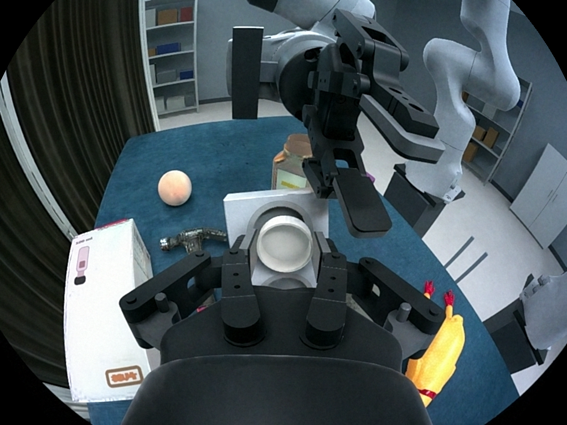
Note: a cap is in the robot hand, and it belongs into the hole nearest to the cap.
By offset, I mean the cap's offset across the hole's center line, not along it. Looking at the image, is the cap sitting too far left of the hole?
No
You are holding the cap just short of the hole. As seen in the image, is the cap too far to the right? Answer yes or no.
Yes
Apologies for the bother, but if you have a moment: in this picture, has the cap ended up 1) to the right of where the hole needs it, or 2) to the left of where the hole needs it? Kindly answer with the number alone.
1
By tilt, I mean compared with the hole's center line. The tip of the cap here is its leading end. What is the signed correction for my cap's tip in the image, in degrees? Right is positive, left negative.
-10°
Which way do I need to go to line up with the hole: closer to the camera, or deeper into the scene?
Closer to the camera.
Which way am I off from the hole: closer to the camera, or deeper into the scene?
Deeper into the scene.
